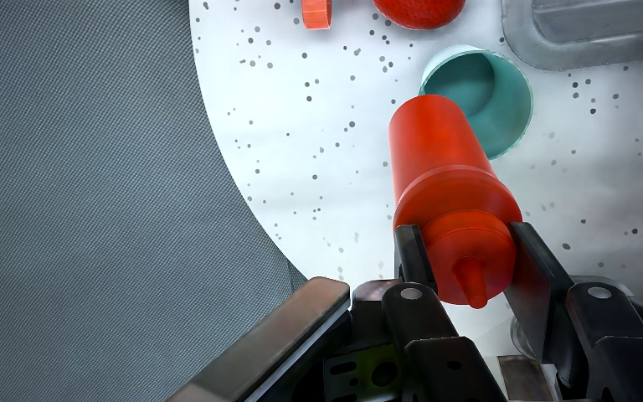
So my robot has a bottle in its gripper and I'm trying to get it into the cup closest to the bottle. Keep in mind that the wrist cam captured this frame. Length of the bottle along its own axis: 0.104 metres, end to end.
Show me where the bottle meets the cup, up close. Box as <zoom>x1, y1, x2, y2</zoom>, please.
<zoom>240, 0, 580, 340</zoom>
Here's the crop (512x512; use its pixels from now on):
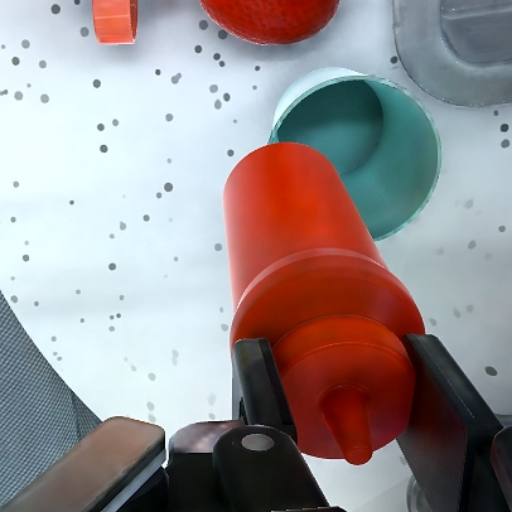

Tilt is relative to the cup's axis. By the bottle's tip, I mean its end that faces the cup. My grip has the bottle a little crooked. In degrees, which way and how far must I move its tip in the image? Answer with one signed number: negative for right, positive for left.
-5.0°

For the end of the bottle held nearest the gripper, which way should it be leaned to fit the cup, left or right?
left
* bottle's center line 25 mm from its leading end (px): (293, 238)
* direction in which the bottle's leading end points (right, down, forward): [0.03, -0.52, 0.86]

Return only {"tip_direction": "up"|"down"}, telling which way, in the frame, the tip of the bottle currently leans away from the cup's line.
{"tip_direction": "up"}
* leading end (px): (280, 195)
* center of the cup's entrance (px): (352, 164)
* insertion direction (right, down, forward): [0.12, -0.36, 0.93]

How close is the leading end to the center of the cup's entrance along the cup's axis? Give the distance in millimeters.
Hard to tell when looking along the axis: probably 10 to 37 mm. A side view would settle it.

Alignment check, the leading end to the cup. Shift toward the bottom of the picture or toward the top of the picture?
up
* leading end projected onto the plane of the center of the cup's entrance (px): (277, 180)
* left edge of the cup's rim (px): (268, 162)
